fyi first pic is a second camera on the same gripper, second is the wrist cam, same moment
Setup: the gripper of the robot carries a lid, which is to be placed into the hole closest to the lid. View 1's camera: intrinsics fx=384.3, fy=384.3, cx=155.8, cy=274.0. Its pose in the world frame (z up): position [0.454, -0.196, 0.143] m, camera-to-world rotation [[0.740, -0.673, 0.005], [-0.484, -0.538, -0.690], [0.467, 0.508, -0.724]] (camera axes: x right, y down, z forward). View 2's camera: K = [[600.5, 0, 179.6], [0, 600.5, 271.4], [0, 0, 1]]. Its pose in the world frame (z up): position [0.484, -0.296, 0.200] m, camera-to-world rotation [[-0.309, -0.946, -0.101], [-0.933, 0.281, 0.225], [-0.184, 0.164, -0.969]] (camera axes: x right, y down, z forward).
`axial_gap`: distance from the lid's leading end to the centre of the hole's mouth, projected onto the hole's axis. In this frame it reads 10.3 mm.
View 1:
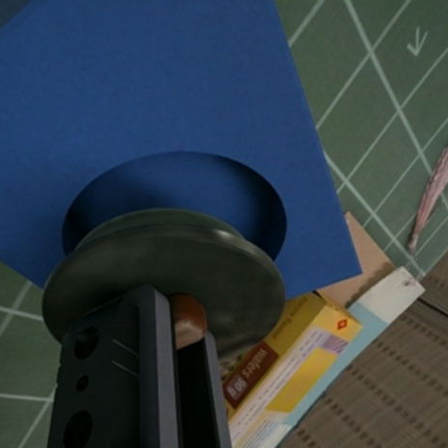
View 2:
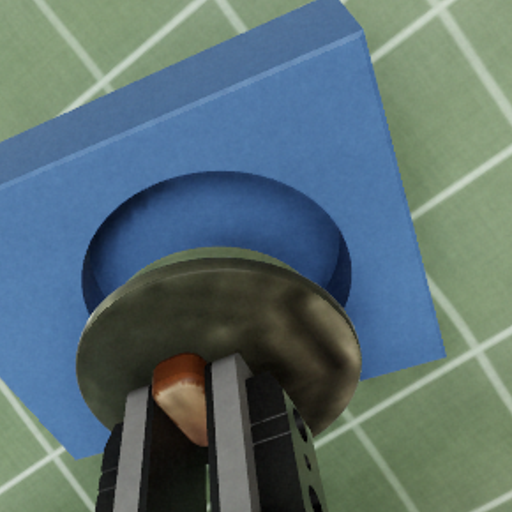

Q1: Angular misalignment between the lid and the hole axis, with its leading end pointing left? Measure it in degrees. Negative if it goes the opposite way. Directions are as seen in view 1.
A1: 0
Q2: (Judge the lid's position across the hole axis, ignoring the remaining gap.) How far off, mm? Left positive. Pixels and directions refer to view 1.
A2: 4 mm
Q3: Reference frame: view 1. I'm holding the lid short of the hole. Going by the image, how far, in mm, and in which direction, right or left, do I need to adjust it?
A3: 4 mm, right
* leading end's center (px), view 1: (161, 276)
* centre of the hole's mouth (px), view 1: (174, 247)
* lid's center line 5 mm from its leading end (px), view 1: (162, 291)
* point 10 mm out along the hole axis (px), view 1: (176, 274)
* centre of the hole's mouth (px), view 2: (215, 290)
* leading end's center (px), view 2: (215, 333)
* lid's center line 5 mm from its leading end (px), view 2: (216, 349)
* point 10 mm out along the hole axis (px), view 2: (217, 319)
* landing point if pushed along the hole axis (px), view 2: (213, 304)
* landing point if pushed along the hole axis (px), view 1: (159, 248)
